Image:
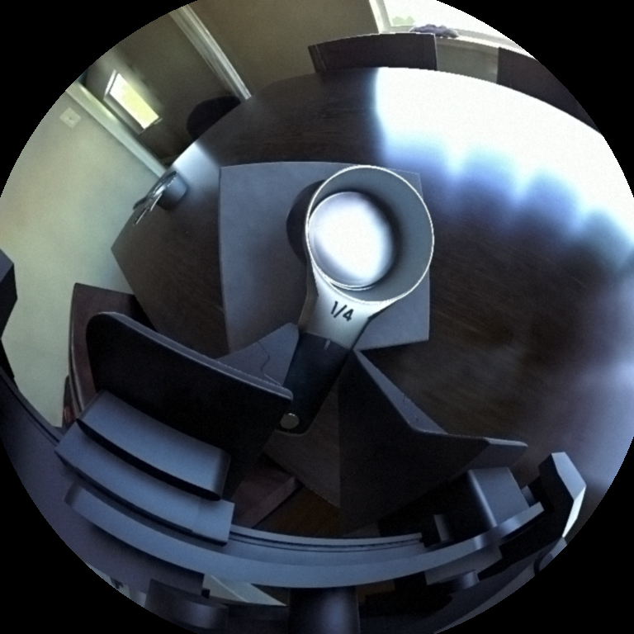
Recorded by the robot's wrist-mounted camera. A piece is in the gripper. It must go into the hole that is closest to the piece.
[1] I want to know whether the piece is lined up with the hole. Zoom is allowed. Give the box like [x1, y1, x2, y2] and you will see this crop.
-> [260, 150, 460, 350]
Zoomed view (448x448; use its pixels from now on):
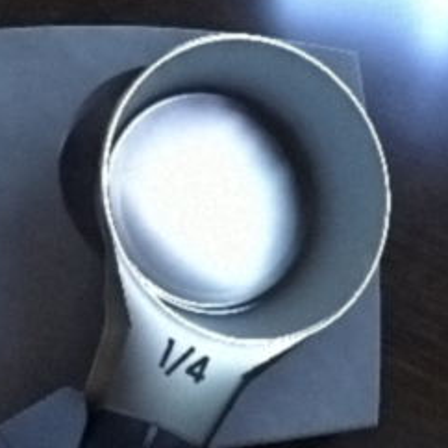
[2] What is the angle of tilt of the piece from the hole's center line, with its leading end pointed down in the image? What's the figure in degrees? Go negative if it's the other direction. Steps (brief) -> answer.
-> Leading end at (213, 198)
20 mm back along its center line: (251, 189)
If it were straight, that would be at (247, 182)
The difference has a component of 7.0 px down in the image
At about 5.05 px/mm, that's 7.0 / 5.05 = 1.4 mm
Its rear end leans asin(1.4 / 20) = 4° that way, so its leading end points up in the image
=> -4
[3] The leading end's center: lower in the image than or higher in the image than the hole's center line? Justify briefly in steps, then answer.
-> Leading end at (213, 198), hole at (178, 170)
Gap along the axis ≈ 10.3 mm
Pushed straight in, it lands at (200, 205)
Its miss has a component of 33.1 px down in the image
Scale that way ≈ 3.95 px/mm
Offset = 33.1 / 3.95 = 8.4 mm
=> lower
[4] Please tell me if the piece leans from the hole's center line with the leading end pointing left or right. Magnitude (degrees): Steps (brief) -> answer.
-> Leading end at (213, 198)
20 mm back along its center line: (251, 189)
If it were straight, that would be at (247, 182)
The difference has a component of 3.4 px right
At about 4.83 px/mm, that's 3.4 / 4.83 = 0.7 mm
Its rear end leans asin(0.7 / 20) = 2° that way, so its leading end points left
=> left, 2°
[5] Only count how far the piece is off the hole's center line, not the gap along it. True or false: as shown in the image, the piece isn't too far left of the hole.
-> True
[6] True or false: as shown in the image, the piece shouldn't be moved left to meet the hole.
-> False
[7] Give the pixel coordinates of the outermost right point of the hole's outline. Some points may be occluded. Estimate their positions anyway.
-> (284, 180)
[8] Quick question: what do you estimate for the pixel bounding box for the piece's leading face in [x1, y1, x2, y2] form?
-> [94, 85, 315, 316]
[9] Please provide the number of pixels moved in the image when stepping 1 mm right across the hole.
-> 4.0
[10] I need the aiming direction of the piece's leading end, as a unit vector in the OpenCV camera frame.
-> [-0.20, -0.22, 0.95]
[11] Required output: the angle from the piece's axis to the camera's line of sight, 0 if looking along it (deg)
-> 22°
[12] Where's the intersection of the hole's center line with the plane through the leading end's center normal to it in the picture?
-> (189, 161)
